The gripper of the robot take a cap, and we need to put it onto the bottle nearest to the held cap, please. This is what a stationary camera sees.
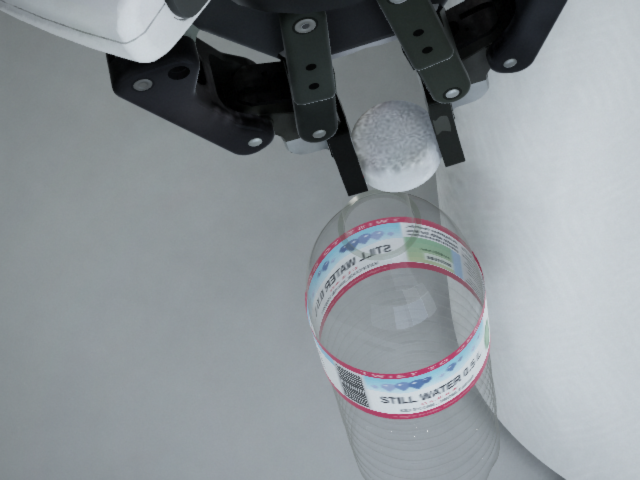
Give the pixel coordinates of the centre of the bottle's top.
(375, 206)
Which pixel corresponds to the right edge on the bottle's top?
(409, 199)
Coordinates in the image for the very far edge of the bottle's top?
(370, 178)
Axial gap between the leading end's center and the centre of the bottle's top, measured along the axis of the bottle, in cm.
1.46 cm
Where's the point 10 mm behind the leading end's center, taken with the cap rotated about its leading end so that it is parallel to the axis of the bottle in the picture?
(395, 136)
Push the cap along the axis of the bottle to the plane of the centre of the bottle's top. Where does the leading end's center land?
(403, 179)
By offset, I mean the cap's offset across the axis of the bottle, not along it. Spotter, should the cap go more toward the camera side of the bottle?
Yes
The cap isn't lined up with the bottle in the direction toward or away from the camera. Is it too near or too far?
Too far
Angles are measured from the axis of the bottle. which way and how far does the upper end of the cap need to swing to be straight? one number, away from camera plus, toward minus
+3°
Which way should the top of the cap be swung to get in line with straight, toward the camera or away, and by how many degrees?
Away from the camera, 3°
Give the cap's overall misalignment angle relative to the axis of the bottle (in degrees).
5
